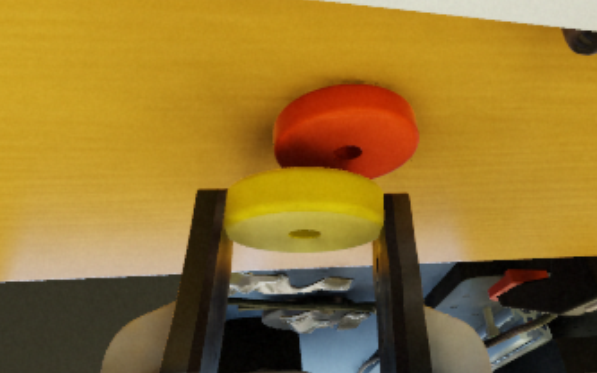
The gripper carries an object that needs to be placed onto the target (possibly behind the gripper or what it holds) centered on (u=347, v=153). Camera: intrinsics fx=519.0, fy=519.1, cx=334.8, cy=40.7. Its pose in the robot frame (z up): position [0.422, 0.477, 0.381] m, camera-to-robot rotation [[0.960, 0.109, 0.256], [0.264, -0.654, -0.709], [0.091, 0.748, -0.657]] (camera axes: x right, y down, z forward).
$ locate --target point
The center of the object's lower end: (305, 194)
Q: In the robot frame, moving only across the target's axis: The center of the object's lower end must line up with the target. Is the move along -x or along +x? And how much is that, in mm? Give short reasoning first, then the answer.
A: Move right ≈ 11.5 mm, along [0.96, 0.29, 0.00]
Move farther from the camera ≈ 2.9 mm, along [0.29, -0.96, 0.00]
x: 11.5 × 0.96 + 2.9 × 0.29 = 11.9 mm
Answer: +x, 11.9 mm
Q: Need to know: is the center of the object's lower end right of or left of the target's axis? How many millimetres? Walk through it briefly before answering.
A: Leading end at (305, 194), target at (347, 153)
Gap along the axis ≈ 11.5 mm
Pushed straight on, it lands at (302, 152)
Its miss has a component of 44.8 px left
Scale that way ≈ 3.91 px/mm
Offset = 44.8 / 3.91 = 11.5 mm
Answer: Left, 11.5 mm
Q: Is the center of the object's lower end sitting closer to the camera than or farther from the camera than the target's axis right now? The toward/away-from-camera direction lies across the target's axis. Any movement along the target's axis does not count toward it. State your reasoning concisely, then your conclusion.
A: Leading end at (305, 194), target at (347, 153)
Gap along the axis ≈ 11.5 mm
Pushed straight on, it lands at (302, 152)
Its miss has a component of 5.6 px closer to the camera
Scale that way ≈ 1.95 px/mm
Offset = 5.6 / 1.95 = 2.9 mm
Answer: Closer
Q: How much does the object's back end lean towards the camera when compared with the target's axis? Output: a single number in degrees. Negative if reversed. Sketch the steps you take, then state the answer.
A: If it were straight, the object would be seen about 65° from end-on
It's seen about 71° from end-on
Its back end leans 71 - 65 = 6° farther from the camera, so its leading end points closer to the camera
Answer: -6
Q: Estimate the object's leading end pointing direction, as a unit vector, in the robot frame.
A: [0.04, 0.12, -0.99]
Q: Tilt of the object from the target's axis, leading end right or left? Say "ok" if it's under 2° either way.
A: Right
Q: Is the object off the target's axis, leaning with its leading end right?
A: Yes
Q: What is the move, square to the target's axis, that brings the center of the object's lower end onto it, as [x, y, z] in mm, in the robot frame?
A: [11.8, 0.6, 0.0]
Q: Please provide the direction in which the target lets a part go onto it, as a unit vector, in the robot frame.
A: [0.00, 0.00, -1.00]
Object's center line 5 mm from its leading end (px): (304, 215)
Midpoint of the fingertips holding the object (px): (305, 205)
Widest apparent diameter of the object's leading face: 160 px
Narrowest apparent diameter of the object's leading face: 54 px
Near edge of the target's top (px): (346, 112)
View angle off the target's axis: 61°
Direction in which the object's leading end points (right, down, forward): [-0.02, -0.82, 0.58]
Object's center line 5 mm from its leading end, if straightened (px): (306, 215)
